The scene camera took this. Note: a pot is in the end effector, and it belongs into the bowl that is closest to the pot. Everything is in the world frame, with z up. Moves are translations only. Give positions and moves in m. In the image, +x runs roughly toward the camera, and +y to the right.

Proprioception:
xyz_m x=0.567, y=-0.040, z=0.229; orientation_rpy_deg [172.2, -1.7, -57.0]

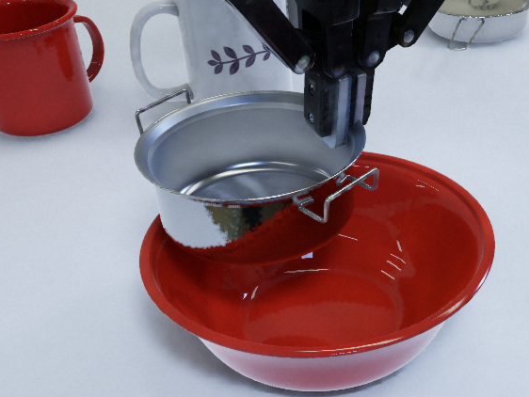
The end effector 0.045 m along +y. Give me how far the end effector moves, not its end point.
x=0.000, y=0.045, z=0.000

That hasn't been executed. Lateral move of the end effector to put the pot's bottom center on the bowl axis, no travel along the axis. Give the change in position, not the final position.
x=0.008, y=0.027, z=0.000
